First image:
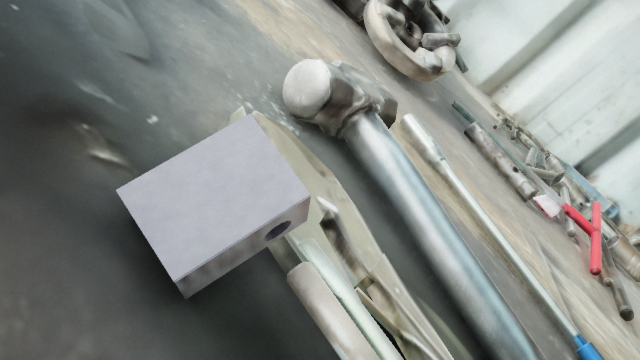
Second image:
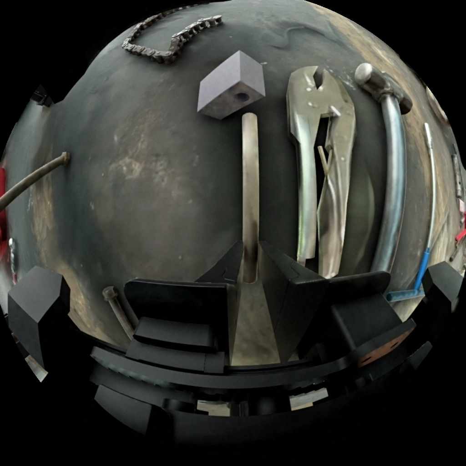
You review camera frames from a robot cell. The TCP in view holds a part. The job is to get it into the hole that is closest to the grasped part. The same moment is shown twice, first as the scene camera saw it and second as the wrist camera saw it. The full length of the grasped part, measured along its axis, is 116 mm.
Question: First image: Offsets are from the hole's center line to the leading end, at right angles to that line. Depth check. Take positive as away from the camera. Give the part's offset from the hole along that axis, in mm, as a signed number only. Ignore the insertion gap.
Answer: +8
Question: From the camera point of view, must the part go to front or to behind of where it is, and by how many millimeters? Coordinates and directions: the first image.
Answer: To front, 8 mm
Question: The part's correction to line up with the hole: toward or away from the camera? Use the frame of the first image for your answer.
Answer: Toward
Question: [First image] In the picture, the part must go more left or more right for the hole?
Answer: More right
